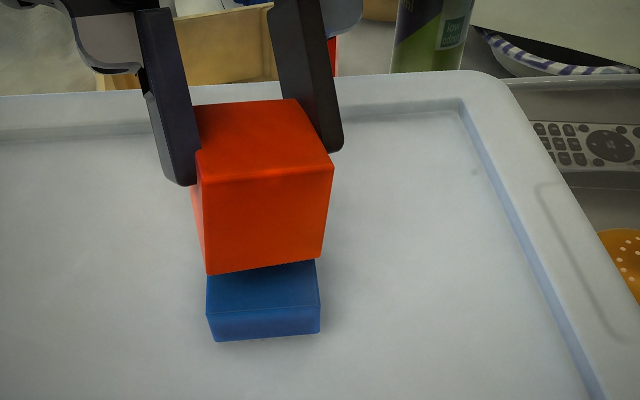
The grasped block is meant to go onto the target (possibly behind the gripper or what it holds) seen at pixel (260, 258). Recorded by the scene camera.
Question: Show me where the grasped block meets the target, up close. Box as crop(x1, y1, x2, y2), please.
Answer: crop(150, 120, 410, 380)
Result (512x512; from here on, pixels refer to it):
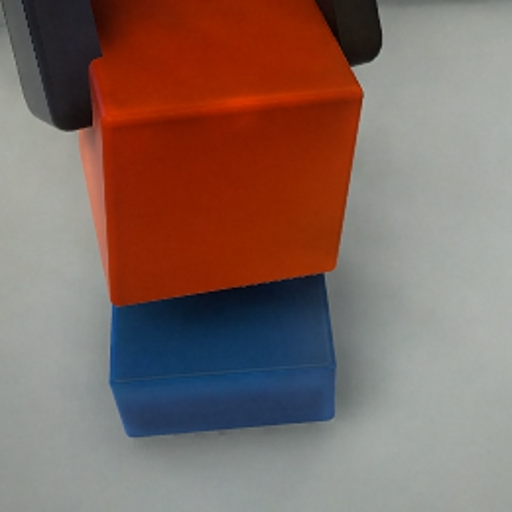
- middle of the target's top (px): (218, 272)
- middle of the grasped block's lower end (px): (203, 211)
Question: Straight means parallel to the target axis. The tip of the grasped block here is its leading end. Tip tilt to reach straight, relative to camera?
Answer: 7° away from the camera.
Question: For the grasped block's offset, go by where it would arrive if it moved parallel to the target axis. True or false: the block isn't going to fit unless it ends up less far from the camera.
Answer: True
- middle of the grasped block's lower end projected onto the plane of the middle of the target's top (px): (209, 255)
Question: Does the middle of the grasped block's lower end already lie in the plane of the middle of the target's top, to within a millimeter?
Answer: no
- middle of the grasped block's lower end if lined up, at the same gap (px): (212, 228)
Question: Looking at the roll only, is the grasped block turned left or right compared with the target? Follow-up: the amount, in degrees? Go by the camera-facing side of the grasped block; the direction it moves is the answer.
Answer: right, 11°
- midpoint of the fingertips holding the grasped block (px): (207, 90)
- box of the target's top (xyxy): [107, 174, 337, 387]
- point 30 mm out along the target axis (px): (200, 128)
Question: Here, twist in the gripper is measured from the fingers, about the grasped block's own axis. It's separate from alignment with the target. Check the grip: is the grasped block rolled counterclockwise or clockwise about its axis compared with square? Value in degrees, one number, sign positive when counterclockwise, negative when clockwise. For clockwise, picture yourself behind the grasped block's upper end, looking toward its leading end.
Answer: -8
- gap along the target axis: 10.3 mm
